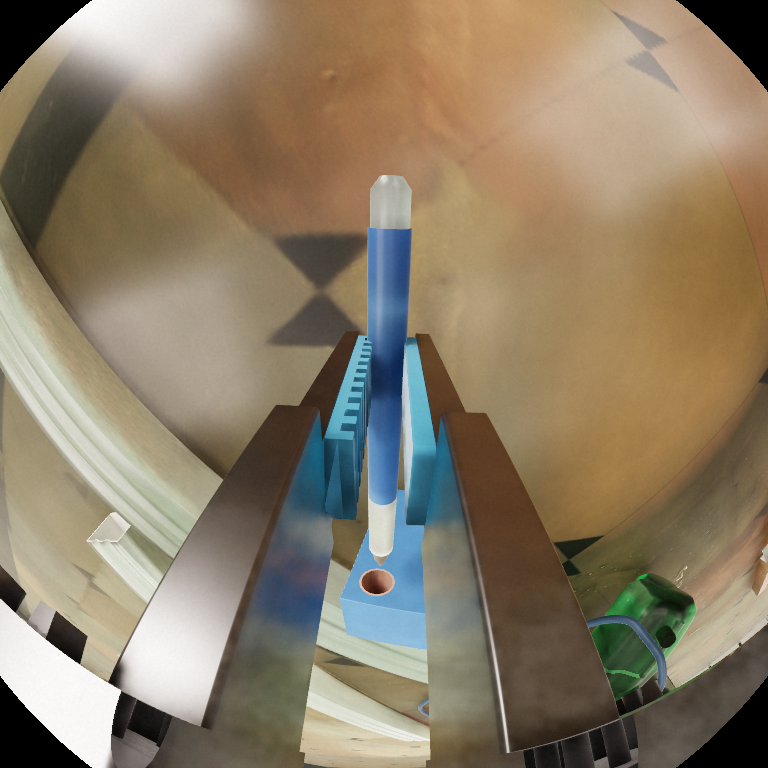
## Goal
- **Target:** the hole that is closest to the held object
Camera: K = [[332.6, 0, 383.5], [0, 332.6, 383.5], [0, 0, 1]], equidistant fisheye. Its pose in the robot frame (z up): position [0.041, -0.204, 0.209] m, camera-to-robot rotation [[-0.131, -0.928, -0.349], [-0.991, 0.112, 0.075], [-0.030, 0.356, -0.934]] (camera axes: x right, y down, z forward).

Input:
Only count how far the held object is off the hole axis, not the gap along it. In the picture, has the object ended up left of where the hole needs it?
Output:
No
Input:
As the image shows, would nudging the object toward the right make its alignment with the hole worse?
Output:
Yes
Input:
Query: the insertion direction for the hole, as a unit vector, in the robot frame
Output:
[-0.99, 0.12, 0.00]
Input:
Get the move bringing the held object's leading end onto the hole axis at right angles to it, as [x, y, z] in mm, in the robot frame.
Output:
[0.2, 1.9, 0.2]
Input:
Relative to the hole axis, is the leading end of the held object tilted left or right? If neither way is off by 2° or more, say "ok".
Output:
ok
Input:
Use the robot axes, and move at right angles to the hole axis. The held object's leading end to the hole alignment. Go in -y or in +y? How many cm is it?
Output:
+y, 0.19 cm
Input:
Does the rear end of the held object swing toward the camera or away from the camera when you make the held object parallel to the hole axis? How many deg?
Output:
Away, 9°
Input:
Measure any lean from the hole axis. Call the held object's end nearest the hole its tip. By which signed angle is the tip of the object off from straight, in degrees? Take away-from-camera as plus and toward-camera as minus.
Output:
+9°
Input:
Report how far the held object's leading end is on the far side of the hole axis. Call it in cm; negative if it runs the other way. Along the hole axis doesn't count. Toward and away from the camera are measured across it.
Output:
+0.01
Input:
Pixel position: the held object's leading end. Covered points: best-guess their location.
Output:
(380, 565)
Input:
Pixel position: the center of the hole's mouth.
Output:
(377, 581)
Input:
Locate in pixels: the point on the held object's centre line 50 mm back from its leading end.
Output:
(382, 497)
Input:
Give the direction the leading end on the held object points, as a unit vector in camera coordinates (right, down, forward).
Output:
[-0.02, 0.87, 0.50]
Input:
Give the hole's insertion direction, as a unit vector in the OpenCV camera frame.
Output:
[0.01, 0.93, 0.36]
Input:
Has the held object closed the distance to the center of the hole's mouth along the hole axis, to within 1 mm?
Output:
No
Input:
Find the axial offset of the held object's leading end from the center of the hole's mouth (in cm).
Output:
1.38 cm
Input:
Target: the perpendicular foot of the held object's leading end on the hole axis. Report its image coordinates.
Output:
(376, 565)
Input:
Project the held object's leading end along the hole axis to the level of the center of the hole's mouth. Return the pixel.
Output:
(380, 581)
